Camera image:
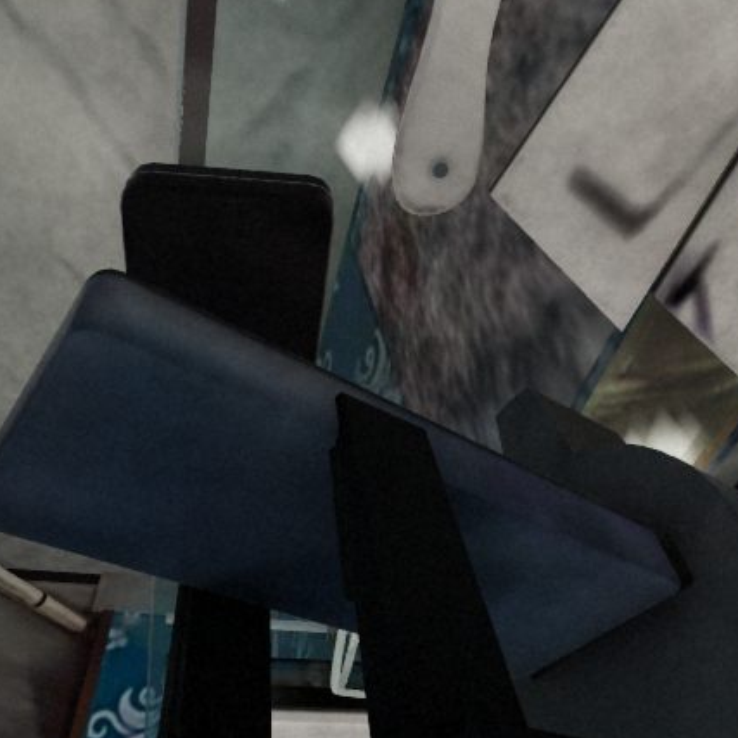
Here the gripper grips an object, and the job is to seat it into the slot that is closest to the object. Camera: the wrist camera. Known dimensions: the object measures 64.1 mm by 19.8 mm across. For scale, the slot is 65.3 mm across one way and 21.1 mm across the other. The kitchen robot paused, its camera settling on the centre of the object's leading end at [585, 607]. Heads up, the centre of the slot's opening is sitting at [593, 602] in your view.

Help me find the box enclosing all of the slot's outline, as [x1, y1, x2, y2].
[512, 516, 696, 682]

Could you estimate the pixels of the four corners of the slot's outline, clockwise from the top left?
[512, 619], [659, 516], [696, 581], [531, 682]

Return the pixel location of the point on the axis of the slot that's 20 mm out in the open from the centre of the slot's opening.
[547, 585]

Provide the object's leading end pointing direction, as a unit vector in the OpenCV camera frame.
[0.81, 0.43, 0.39]

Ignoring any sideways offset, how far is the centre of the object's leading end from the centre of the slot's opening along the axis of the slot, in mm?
4.7 mm

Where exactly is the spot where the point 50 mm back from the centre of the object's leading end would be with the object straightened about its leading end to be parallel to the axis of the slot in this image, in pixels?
[460, 560]

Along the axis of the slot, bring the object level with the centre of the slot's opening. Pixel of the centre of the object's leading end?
[596, 611]

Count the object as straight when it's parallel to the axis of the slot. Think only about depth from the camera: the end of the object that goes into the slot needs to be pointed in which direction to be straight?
Toward the camera

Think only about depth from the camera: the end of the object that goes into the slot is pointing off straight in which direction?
Away from the camera

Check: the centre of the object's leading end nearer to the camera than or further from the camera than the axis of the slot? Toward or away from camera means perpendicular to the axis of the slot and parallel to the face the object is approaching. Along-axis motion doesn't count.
nearer

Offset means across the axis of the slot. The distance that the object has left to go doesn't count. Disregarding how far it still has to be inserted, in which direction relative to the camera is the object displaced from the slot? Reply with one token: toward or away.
toward

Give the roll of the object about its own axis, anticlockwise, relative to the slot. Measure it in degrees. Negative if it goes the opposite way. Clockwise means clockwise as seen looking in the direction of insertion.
-1

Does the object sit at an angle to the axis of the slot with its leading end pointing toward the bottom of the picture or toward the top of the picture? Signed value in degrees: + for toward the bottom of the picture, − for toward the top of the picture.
0
